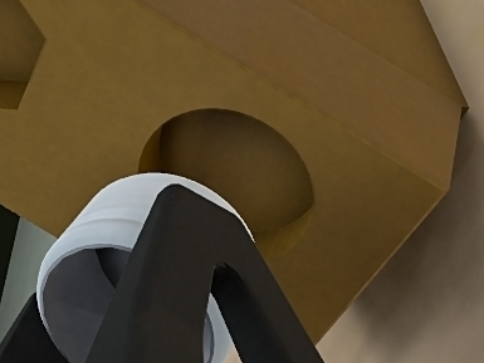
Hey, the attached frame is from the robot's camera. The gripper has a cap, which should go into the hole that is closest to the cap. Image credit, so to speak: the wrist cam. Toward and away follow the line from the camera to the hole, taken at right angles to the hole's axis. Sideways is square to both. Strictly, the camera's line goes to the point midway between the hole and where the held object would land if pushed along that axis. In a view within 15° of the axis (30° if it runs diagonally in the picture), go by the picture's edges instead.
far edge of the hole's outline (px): (189, 253)
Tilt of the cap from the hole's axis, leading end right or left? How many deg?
right, 2.6°
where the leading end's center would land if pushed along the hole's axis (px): (211, 183)
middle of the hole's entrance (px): (223, 191)
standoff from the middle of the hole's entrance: 23.6 mm
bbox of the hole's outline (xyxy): [137, 108, 313, 266]
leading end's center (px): (172, 251)
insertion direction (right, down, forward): [0.31, -0.55, 0.78]
